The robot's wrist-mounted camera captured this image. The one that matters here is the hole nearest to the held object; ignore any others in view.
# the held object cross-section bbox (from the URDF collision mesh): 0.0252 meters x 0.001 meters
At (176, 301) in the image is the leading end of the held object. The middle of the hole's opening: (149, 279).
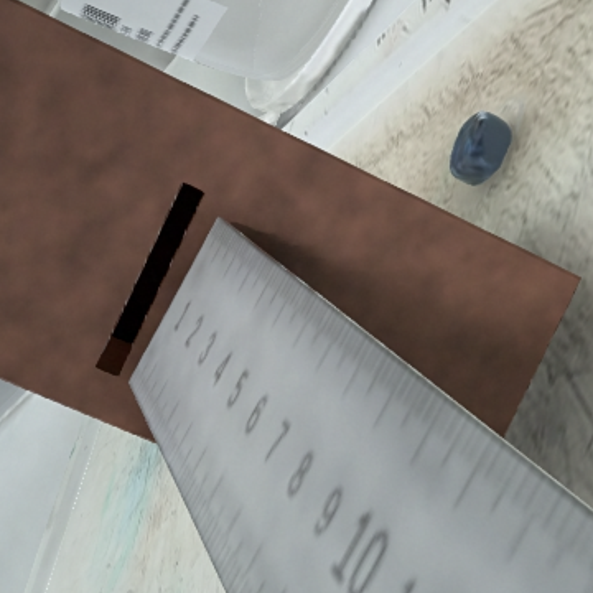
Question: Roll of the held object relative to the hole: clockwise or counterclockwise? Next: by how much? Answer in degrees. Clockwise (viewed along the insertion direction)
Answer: clockwise, 3 degrees
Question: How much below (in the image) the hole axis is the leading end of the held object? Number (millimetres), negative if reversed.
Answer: 2.7
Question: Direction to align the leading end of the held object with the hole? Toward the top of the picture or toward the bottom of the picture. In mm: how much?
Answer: up, 2.7 mm
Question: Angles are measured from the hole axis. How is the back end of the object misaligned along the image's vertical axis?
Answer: Tilted down
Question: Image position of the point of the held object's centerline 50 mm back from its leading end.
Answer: (243, 389)
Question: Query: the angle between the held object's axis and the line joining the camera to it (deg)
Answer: 13 degrees
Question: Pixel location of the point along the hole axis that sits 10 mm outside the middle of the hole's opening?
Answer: (145, 288)
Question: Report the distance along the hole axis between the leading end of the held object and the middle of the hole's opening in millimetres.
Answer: Unclear when looking along the axis: probably 0 to 13 mm. A side view would settle it.
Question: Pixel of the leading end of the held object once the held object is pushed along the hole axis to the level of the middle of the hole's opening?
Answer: (176, 299)
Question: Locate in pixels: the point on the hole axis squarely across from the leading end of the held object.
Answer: (149, 281)
